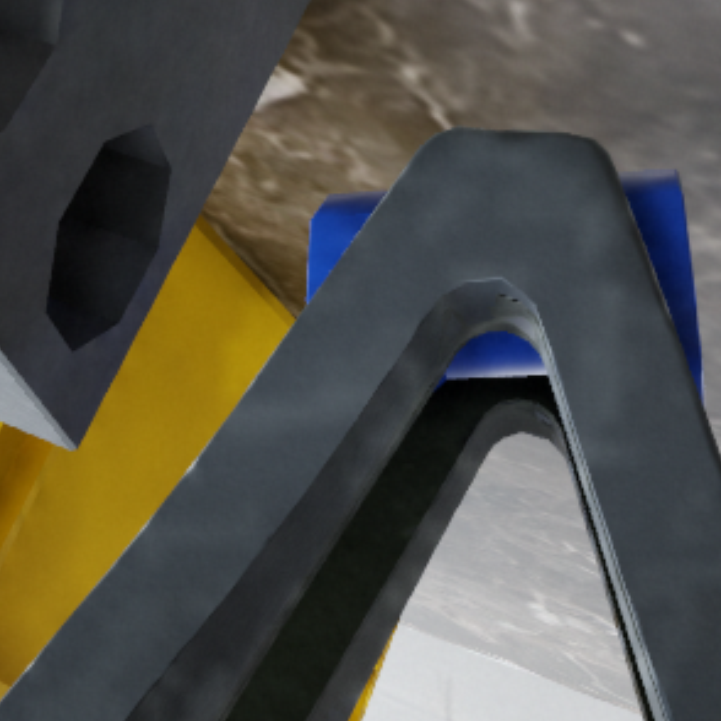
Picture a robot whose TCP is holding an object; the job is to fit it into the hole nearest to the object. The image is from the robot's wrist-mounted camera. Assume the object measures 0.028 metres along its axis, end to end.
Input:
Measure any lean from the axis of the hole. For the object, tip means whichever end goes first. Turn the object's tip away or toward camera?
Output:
away
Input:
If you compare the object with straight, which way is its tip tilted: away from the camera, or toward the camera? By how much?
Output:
Toward the camera, 3 degrees
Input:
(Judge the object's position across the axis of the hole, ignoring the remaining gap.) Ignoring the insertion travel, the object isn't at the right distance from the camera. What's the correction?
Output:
Bring it closer to the camera.
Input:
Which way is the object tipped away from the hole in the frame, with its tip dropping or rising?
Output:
dropping
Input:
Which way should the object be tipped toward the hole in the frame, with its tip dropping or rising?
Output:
rising
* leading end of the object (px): (331, 308)
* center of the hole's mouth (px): (112, 236)
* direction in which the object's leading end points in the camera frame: [-0.96, 0.10, 0.25]
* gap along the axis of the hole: 18.0 mm
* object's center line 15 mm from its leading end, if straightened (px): (509, 370)
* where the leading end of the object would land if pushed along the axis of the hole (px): (138, 241)
